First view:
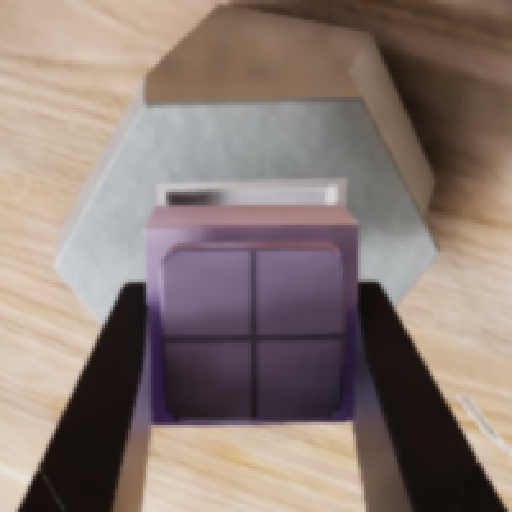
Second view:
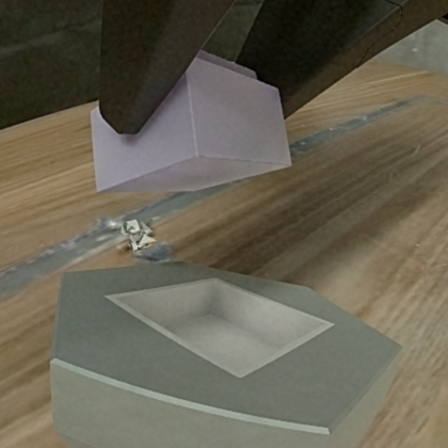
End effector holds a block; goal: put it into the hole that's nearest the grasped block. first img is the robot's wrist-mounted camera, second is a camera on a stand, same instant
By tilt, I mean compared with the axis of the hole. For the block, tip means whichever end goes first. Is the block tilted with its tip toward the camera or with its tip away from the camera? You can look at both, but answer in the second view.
It's tilted 11° with its tip toward the camera.

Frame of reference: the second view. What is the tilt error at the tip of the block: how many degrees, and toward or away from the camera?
11° toward the camera

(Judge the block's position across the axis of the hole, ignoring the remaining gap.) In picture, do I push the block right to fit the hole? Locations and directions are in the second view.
Yes

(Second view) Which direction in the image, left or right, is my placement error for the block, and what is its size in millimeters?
Left, 11.2 mm

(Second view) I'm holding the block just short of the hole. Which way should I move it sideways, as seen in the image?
Right.

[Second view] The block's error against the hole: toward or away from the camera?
Away

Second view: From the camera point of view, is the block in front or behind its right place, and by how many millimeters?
Behind, 4.8 mm

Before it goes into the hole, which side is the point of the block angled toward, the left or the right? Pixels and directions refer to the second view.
It's angled toward the right.
